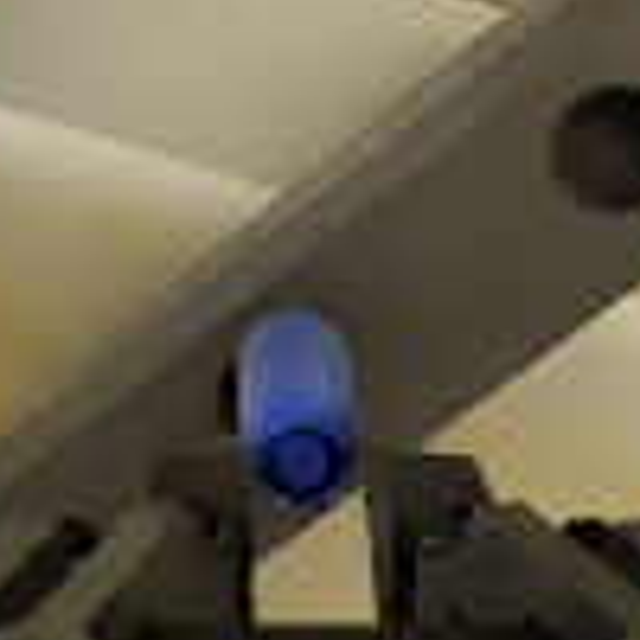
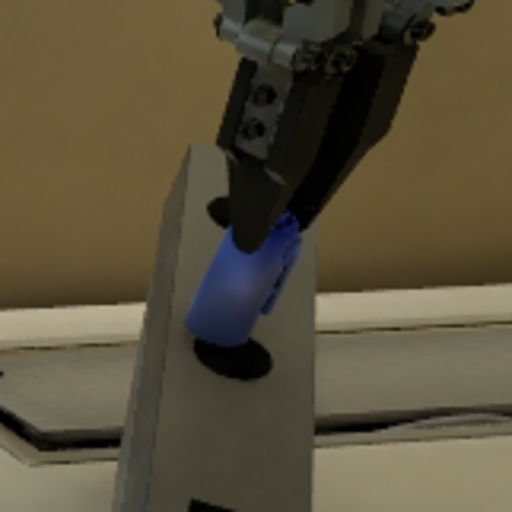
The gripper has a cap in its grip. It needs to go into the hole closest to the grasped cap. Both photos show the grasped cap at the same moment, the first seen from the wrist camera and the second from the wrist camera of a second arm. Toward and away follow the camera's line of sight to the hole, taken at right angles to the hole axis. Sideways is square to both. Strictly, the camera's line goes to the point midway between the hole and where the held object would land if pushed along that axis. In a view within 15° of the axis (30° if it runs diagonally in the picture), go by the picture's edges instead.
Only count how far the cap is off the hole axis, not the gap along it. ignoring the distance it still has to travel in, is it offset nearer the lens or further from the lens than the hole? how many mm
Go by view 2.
further from the lens, 6.4 mm

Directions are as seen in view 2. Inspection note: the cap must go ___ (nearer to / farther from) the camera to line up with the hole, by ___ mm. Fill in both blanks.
Nearer to, 6.4 mm

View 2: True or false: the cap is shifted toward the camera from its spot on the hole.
False

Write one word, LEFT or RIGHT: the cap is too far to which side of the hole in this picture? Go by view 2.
LEFT
